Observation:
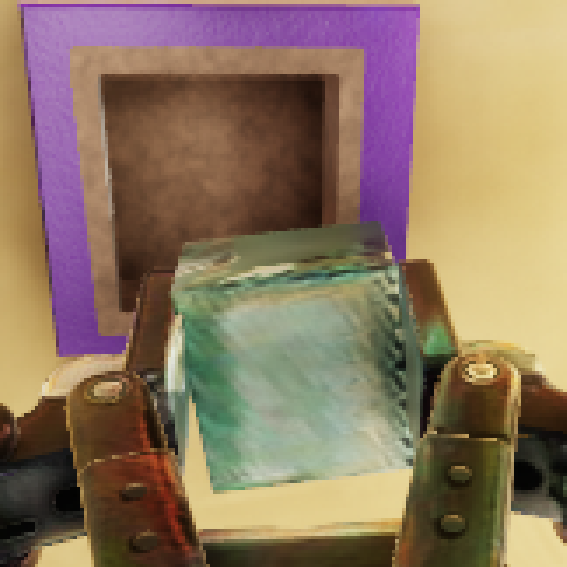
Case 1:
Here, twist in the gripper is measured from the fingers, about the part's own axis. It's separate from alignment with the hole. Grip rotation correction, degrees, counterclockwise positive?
-6°

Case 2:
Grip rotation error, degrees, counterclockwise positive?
+6°

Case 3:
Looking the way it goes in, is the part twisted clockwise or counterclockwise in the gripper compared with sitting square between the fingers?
It's twisted counterclockwise in the gripper.

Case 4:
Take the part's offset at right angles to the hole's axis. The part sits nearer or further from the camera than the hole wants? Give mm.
Further, 27.2 mm.

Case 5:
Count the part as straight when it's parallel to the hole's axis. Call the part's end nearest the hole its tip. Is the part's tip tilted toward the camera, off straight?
No.

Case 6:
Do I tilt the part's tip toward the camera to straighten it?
Yes.

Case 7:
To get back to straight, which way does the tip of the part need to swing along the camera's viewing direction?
Toward the camera

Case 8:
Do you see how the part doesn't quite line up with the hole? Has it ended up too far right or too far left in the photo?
It's ended up too far right.

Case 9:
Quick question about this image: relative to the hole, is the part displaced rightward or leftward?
It's displaced rightward.

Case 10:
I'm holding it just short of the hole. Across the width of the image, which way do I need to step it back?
To the left.

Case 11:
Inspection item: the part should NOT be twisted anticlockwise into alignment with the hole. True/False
True

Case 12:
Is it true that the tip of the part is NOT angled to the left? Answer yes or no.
yes

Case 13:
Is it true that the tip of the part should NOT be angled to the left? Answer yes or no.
no

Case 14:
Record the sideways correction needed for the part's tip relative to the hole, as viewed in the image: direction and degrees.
Left, 7°
